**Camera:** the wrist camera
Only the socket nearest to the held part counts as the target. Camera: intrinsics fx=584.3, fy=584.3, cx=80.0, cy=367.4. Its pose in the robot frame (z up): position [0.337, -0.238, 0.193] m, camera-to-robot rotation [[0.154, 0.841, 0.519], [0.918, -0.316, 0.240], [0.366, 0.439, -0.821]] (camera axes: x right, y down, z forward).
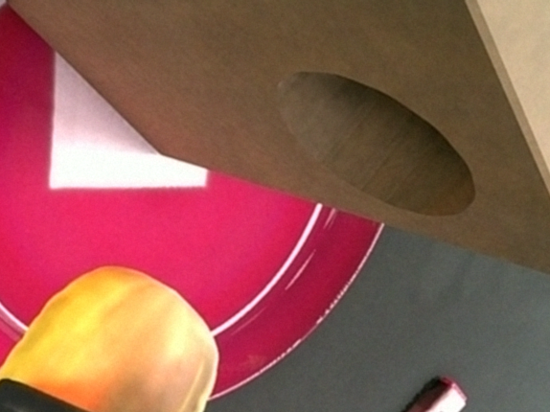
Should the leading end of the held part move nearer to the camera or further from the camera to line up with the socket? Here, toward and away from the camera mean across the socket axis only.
Further
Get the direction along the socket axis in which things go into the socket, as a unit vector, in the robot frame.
[-0.65, 0.76, 0.00]
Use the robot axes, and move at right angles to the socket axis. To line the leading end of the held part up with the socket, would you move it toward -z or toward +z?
+z
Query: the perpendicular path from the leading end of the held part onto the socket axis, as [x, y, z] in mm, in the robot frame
[8.6, 7.4, 3.9]
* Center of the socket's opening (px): (367, 148)
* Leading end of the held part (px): (174, 290)
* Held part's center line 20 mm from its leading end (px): (105, 379)
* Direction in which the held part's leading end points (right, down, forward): [0.60, -0.79, -0.16]
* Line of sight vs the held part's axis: 88°
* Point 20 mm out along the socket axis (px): (291, 245)
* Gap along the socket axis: 38.5 mm
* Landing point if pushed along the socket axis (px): (318, 102)
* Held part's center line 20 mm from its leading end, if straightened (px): (106, 379)
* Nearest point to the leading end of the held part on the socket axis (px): (224, 329)
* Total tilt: 0°
